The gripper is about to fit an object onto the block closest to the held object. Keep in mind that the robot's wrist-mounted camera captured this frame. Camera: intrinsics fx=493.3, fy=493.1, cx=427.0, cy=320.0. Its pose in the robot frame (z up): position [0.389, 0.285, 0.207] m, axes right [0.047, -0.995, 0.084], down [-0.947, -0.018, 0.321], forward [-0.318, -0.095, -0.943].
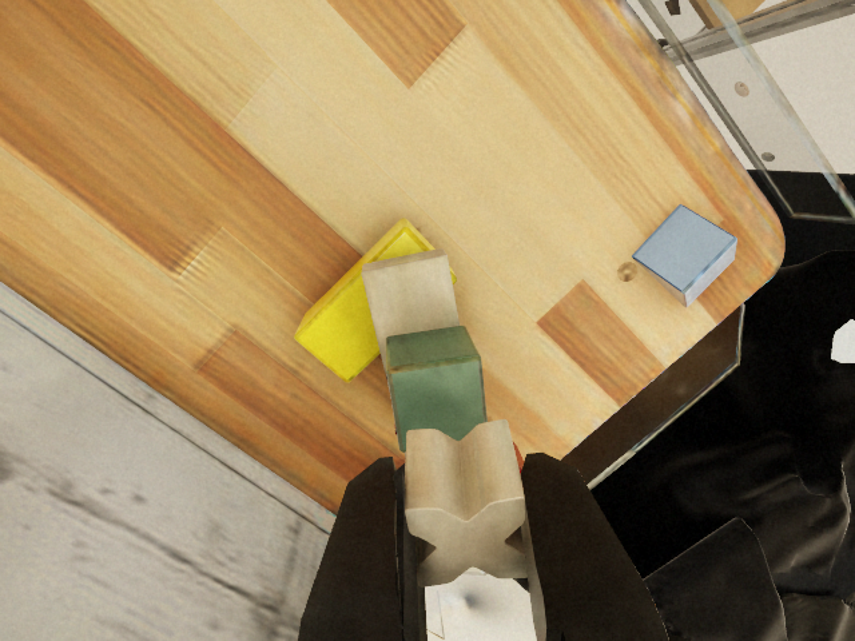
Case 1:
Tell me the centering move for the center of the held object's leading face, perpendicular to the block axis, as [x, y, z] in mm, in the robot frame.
[-0.2, 2.2, 0.0]
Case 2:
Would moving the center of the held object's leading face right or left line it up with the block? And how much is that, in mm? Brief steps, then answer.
Leading end at [461, 461], block at [439, 406]
Gap along the axis ≈ 29.0 mm
Pushed straight on, it lands at [447, 406]
Its miss has a component of 7.2 px right
Scale that way ≈ 3.25 px/mm
Offset = 7.2 / 3.25 = 2.2 mm
=> Left, 2.2 mm
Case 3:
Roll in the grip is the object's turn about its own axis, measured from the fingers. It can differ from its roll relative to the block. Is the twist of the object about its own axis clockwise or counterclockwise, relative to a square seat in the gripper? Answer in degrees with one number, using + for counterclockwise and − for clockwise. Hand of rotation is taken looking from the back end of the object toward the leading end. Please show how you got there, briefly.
Across its leading end, its midline runs from [412, 466] to [509, 457]
Square in the fingers, that would run from [412, 466] to [509, 457]
So it's rolled about 0°
=> 0
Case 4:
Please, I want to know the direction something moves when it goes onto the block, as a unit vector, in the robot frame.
[0.00, 0.00, -1.00]
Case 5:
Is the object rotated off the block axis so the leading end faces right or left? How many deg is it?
Right, 6°
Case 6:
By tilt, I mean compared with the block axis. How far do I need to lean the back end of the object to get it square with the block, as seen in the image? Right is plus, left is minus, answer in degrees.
6°
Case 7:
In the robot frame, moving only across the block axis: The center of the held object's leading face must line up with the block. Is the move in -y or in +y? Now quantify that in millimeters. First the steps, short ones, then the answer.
Move right ≈ -2.2 mm, along [0.26, -0.97, 0.00]
Move away from the camera ≈ -0.3 mm, along [-0.97, -0.26, 0.00]
y: -2.2 × -0.97 + -0.3 × -0.26 = 2.2 mm
=> +y, 2.2 mm
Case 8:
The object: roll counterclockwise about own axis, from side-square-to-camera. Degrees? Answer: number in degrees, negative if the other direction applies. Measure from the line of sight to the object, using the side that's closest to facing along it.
+1
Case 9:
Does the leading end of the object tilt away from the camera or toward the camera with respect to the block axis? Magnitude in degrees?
Toward, 8°
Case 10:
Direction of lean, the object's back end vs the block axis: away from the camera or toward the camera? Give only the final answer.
Away
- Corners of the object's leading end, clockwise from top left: [405, 428], [507, 418], [511, 492], [419, 501]
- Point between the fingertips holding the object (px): [463, 485]
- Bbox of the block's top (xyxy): [385, 355, 490, 455]
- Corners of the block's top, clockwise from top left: [385, 369], [482, 355], [490, 441], [400, 455]
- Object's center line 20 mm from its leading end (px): [467, 528]
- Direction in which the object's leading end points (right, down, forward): [-0.01, -0.46, 0.89]
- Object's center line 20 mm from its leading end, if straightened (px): [475, 517]
